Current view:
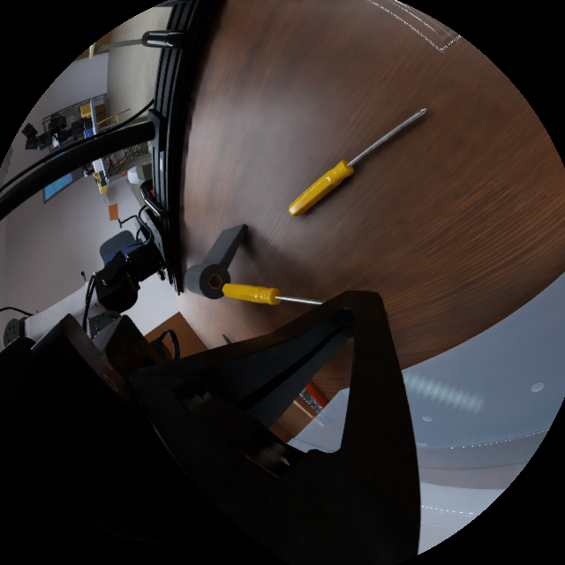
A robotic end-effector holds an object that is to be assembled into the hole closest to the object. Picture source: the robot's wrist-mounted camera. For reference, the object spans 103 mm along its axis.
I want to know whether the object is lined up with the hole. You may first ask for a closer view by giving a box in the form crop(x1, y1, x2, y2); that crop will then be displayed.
crop(200, 230, 300, 330)
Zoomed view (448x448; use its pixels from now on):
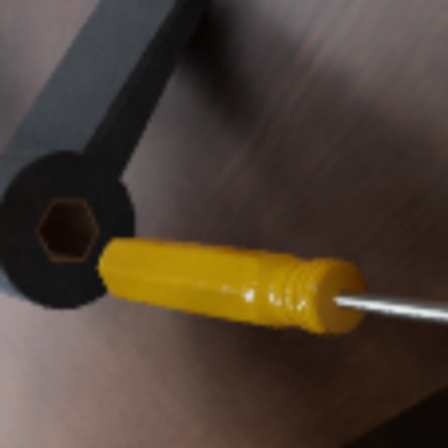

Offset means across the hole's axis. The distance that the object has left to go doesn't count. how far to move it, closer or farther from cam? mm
farther, 2.2 mm

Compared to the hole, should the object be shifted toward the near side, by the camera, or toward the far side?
Toward the far side, 2.2 mm.
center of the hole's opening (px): [68, 230]
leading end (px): [120, 266]
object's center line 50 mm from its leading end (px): [328, 297]
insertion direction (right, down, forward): [-0.67, -0.06, 0.74]
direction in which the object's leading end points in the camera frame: [-0.69, -0.04, 0.73]
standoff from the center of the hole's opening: 26.5 mm
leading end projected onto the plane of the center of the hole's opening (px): [53, 252]
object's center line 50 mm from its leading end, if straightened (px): [323, 305]
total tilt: 1.4°
